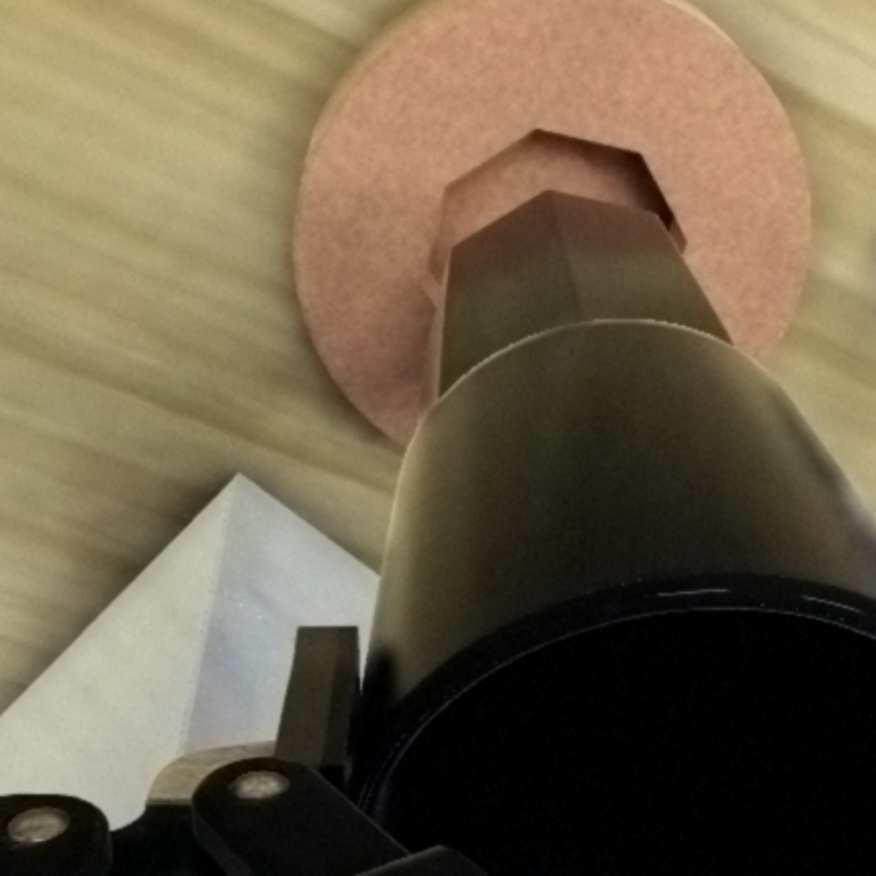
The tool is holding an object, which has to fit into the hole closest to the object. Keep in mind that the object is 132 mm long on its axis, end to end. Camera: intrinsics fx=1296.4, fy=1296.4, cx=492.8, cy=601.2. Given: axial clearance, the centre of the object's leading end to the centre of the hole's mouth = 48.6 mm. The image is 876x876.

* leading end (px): [564, 322]
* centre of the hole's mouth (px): [554, 264]
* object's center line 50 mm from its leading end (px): [594, 462]
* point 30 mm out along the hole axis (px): [568, 318]
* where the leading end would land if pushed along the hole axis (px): [541, 233]
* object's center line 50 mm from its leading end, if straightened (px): [596, 448]
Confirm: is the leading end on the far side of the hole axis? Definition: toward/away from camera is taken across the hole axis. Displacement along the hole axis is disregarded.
no
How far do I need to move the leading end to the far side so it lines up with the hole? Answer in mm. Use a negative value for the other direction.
+7.8
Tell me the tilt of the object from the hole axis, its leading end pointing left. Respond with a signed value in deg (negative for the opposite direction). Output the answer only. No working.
-1
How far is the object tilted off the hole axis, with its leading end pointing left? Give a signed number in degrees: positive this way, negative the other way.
-1
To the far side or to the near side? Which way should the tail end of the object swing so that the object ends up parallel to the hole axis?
near side
